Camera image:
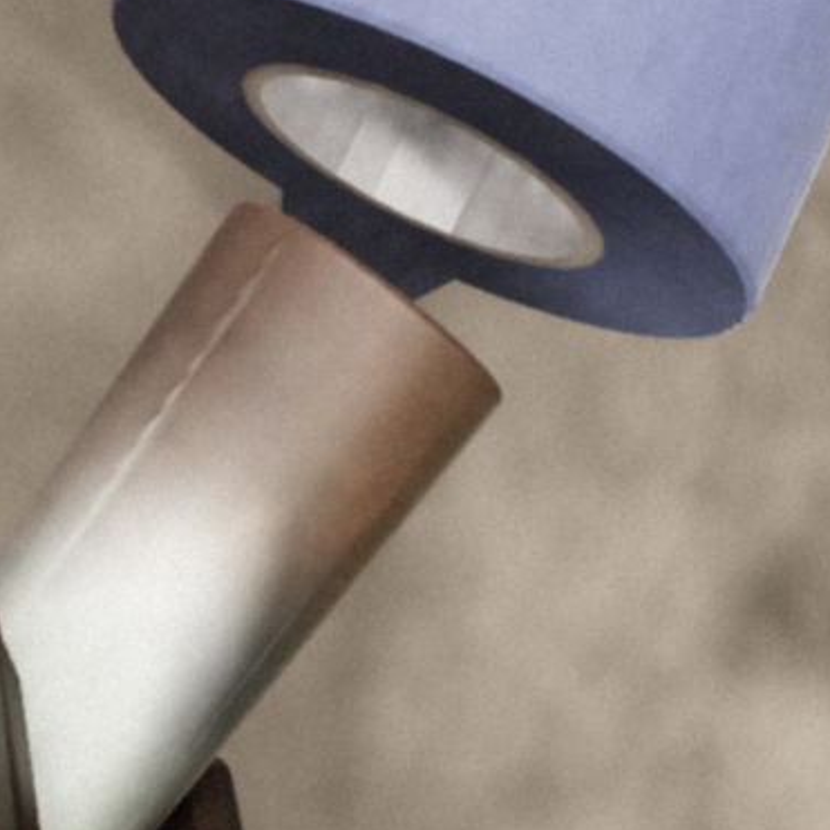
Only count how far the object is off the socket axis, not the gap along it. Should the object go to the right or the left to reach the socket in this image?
The left

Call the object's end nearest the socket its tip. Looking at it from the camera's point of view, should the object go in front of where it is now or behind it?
behind

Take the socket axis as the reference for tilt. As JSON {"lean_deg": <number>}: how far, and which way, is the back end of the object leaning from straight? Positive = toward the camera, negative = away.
{"lean_deg": -6}

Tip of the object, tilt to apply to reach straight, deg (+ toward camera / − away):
-6°

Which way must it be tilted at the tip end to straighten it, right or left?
left

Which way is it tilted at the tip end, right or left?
right

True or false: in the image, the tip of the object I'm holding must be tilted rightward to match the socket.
False
